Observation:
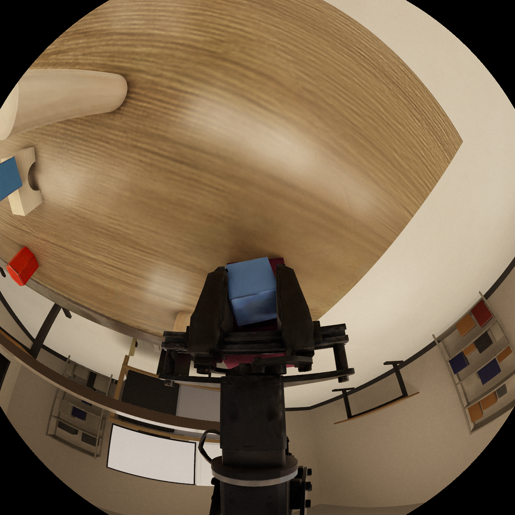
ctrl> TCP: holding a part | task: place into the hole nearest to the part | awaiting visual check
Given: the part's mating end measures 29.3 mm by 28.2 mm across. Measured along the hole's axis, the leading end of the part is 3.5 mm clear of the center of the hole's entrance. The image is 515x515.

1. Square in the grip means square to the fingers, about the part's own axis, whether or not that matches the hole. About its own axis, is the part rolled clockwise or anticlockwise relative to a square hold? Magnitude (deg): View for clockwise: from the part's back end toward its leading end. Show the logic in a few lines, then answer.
Across its leading end, its midline runs from (235, 309) to (274, 301)
Square in the fingers, that would run from (235, 306) to (275, 304)
So it's rolled about 11° anticlockwise
Final answer: Anticlockwise, 11°
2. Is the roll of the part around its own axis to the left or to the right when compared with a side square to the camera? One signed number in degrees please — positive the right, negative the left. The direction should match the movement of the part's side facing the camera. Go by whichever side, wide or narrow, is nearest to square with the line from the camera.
2
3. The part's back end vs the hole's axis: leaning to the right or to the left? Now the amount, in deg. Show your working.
Leading end at (255, 305)
20 mm back along its center line: (251, 286)
If it were straight, that would be at (251, 286)
The difference has a component of 0.3 px to the left
At about 1.6 px/mm, that's 0.3 / 1.6 = 0.2 mm
Its back end leans asin(0.2 / 20) = 1° that way, so its leading end points to the right
Final answer: Left, 1°
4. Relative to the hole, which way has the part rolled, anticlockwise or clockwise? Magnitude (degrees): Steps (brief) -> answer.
Across its leading end, its midline runs from (235, 309) to (274, 301)
Matched to the hole, that would run from (235, 307) to (275, 303)
So it's rolled about 9° anticlockwise
Final answer: Anticlockwise, 9°
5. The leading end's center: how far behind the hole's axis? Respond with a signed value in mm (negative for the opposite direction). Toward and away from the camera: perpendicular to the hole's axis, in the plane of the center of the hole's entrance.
1.1
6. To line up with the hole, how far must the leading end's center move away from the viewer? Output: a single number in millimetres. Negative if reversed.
-1.1
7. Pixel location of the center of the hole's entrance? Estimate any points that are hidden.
(259, 309)
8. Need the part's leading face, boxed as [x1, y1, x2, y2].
[233, 286, 280, 327]
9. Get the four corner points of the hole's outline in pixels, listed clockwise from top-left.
(239, 295), (277, 291), (281, 324), (238, 328)
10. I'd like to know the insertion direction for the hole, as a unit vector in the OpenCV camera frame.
[0.09, 0.77, 0.63]
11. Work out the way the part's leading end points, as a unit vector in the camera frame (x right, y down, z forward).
[0.10, 0.76, 0.64]
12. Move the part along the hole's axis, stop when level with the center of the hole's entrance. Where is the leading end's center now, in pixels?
(255, 308)
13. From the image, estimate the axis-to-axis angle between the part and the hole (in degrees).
1°
